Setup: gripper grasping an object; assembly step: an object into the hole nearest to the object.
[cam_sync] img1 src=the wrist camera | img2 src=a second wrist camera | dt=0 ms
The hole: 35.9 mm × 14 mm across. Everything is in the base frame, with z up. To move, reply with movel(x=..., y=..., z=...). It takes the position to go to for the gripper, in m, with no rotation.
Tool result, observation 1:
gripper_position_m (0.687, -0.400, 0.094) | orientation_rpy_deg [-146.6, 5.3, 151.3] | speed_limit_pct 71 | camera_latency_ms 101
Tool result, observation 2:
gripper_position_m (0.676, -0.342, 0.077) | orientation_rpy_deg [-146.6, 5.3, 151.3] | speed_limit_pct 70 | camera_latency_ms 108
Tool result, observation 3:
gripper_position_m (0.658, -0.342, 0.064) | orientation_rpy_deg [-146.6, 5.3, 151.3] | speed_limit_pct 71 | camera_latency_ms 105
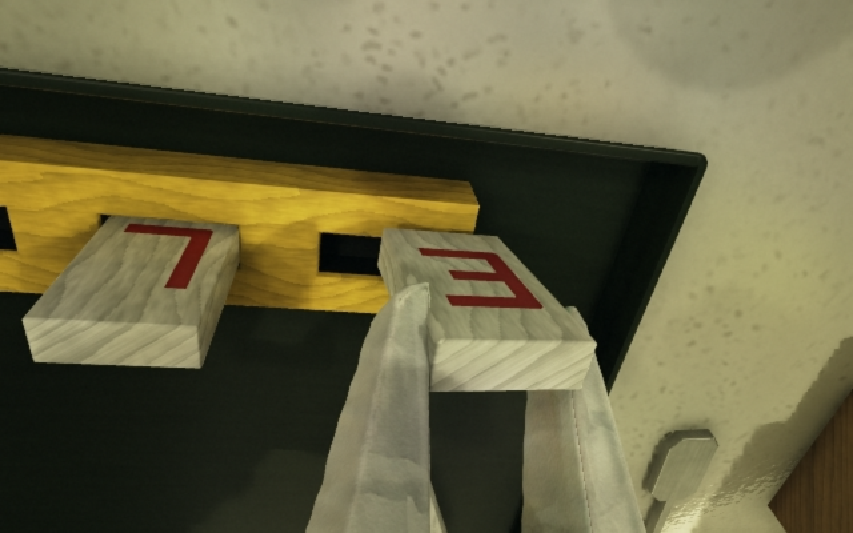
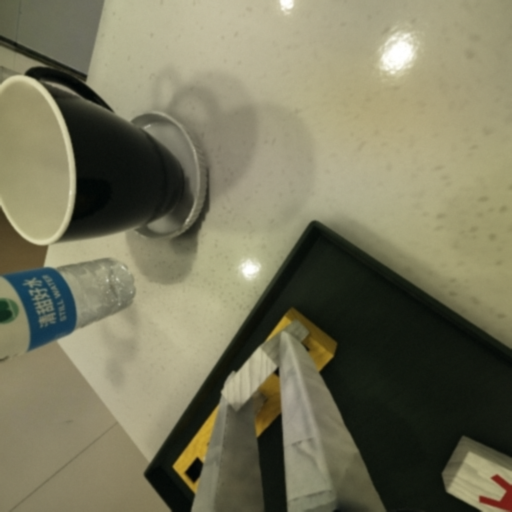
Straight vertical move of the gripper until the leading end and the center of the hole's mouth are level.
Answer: movel(x=0.658, y=-0.342, z=0.058)
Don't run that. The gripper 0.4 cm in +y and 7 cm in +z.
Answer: movel(x=0.658, y=-0.338, z=0.134)
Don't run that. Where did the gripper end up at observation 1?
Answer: (0.687, -0.400, 0.094)
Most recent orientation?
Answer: [-146.6, 5.3, 151.3]
